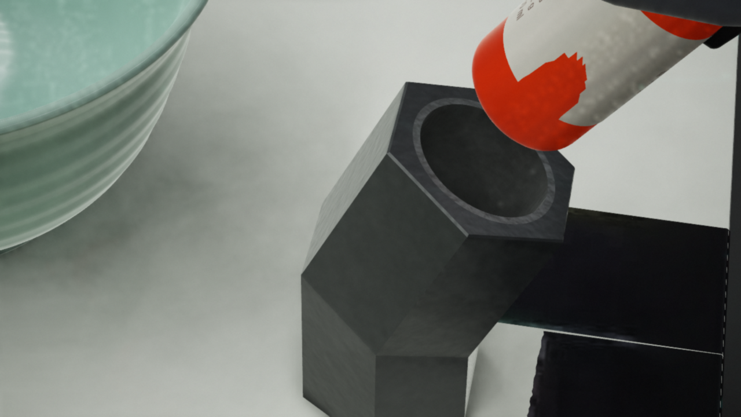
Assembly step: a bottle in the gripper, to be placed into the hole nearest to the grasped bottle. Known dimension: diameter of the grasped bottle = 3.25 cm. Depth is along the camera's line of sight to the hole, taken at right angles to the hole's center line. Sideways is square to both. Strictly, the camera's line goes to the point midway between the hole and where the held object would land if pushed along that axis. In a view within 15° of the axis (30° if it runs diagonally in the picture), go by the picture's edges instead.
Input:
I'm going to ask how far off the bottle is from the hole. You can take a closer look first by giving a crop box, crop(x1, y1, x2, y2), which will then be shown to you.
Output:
crop(391, 0, 741, 350)
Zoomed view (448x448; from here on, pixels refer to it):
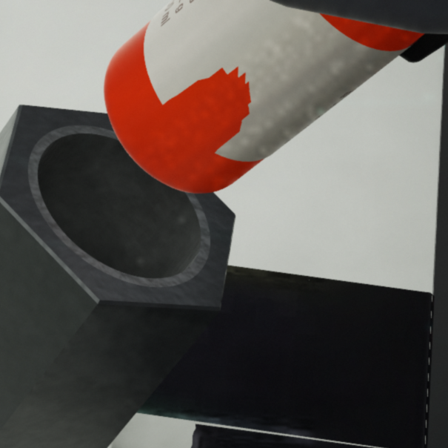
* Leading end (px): (166, 123)
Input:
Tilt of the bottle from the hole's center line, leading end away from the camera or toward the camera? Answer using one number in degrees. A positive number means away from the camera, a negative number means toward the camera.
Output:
4
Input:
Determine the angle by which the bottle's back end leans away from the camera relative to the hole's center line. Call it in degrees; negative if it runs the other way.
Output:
-4
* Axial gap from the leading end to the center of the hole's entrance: 27.2 mm
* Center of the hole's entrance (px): (120, 204)
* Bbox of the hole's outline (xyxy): [37, 133, 200, 278]
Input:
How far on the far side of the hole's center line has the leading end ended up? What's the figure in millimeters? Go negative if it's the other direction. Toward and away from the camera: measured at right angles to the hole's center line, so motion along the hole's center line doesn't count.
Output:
-7.7
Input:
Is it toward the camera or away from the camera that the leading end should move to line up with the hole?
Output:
Away
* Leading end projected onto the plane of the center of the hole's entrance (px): (95, 217)
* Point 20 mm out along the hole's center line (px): (171, 136)
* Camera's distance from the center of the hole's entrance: 50.9 cm
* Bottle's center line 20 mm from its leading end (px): (233, 67)
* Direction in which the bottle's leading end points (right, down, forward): [-0.55, 0.46, 0.70]
